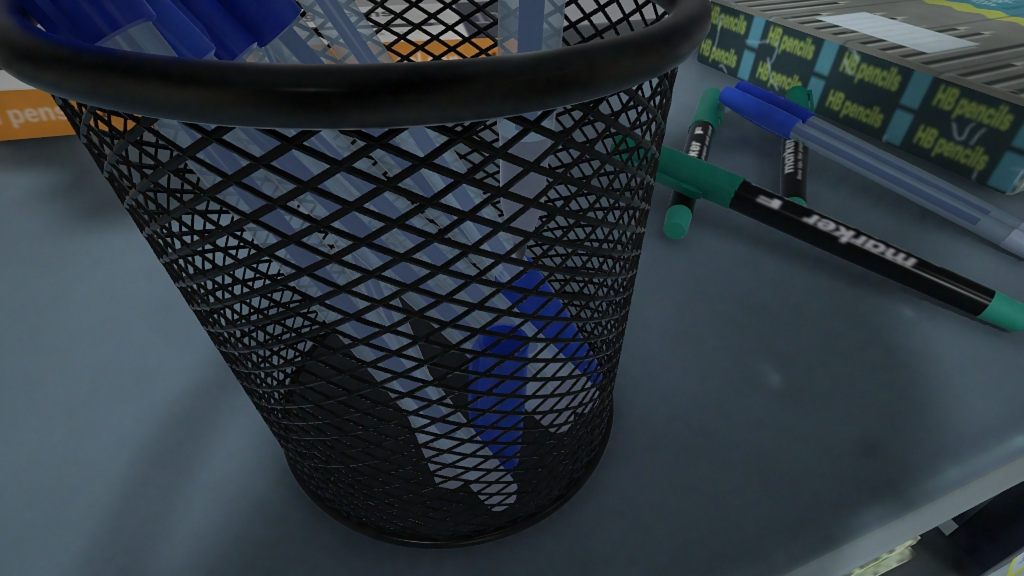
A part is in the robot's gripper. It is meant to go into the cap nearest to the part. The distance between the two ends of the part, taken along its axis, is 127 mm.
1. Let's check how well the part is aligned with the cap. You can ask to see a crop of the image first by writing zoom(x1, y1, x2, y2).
zoom(420, 30, 780, 390)
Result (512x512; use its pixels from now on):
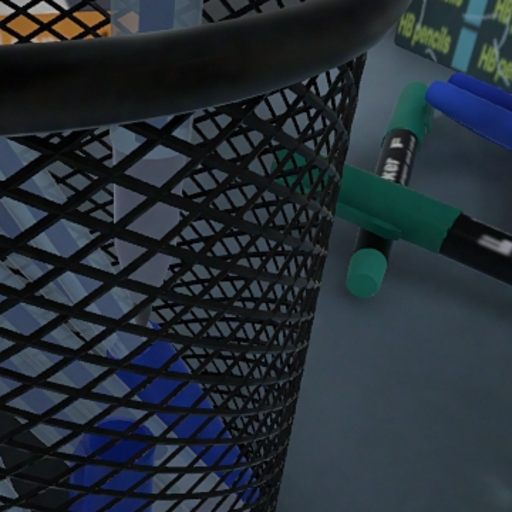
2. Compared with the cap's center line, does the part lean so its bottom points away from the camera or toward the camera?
away
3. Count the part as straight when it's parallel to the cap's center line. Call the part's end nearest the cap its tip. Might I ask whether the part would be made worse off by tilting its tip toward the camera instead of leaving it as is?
No
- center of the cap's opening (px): (118, 440)
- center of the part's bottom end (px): (140, 335)
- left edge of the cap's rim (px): (88, 439)
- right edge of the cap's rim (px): (148, 441)
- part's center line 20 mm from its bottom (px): (148, 184)
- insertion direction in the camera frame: [-0.03, 0.77, 0.63]
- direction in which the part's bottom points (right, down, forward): [-0.03, 0.70, 0.71]
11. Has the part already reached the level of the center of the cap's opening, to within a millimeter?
no
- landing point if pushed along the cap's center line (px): (136, 428)
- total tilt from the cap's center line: 6 deg
